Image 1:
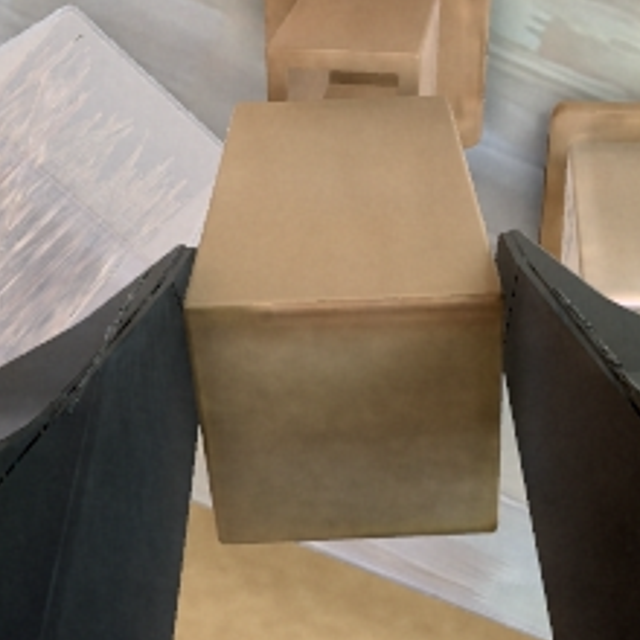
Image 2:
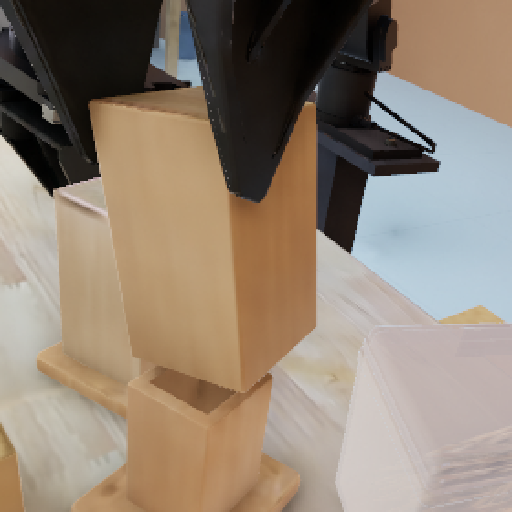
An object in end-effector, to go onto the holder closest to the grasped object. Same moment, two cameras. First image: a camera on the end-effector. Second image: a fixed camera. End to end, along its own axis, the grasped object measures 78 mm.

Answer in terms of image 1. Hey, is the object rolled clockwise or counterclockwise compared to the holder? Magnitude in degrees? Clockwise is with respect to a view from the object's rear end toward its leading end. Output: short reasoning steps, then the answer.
Across its leading end, its midline runs from (243, 201) to (448, 191)
Matched to the holder, that would run from (243, 197) to (448, 196)
So it's rolled about 3° counterclockwise
Answer: 3° counterclockwise
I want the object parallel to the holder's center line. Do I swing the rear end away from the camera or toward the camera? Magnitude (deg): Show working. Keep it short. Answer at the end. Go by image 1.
Leading end at (346, 196)
50 mm back along its center line: (349, 325)
If it were straight, that would be at (300, 332)
The difference has a component of 20.9 px toward the camera
At about 5.01 px/mm, that's 20.9 / 5.01 = 4.2 mm
Its rear end leans asin(4.2 / 50) = 5° that way, so its leading end points away from the camera
Answer: 5° away
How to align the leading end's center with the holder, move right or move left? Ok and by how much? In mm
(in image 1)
6.0 mm left
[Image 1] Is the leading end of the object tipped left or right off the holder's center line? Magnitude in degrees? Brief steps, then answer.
Leading end at (346, 196)
50 mm back along its center line: (349, 325)
If it were straight, that would be at (300, 332)
The difference has a component of 43.6 px right
At about 6.1 px/mm, that's 43.6 / 6.1 = 7.1 mm
Its rear end leans asin(7.1 / 50) = 8° that way, so its leading end points left
Answer: 8° left
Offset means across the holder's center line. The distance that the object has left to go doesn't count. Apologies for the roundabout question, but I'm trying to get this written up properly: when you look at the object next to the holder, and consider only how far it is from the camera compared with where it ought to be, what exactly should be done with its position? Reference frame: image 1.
Move it closer to the camera
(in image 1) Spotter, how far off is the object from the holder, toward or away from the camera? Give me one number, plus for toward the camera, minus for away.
-12.1 mm
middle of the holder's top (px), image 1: (342, 122)
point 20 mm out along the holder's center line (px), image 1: (326, 163)
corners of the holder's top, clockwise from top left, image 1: (263, 45), (422, 53), (417, 195), (269, 185)
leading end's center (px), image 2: (230, 340)
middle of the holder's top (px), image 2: (204, 379)
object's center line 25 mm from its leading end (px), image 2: (225, 273)
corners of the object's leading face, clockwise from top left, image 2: (129, 356), (220, 298), (319, 325), (244, 394)
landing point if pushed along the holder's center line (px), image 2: (228, 356)
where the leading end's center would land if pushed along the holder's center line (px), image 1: (351, 182)
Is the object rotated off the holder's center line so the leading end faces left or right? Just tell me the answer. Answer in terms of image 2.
right
